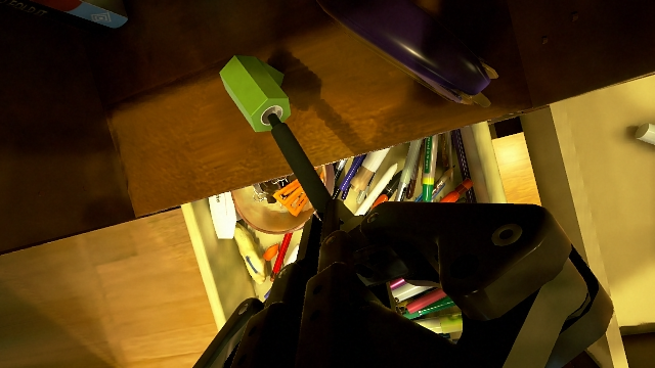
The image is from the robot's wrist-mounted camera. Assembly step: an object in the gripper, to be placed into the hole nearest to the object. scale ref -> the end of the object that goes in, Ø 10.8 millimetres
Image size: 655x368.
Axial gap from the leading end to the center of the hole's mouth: 1 mm
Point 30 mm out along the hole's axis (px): (299, 151)
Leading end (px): (271, 116)
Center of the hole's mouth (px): (271, 115)
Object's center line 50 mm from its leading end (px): (312, 184)
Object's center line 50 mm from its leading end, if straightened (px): (319, 179)
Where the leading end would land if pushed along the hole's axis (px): (271, 115)
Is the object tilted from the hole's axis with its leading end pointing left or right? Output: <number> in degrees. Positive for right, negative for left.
+5.0
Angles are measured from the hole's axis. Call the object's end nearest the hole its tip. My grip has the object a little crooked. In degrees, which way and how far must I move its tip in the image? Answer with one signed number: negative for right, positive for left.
5.0°
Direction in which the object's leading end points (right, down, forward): [-0.48, -0.78, 0.39]
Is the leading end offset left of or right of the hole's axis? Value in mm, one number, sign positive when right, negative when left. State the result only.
0
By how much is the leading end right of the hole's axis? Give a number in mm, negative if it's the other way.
0
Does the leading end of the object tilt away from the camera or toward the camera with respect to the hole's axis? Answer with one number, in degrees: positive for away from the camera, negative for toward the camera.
-0.3
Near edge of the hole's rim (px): (267, 109)
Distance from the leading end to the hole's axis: 0 mm
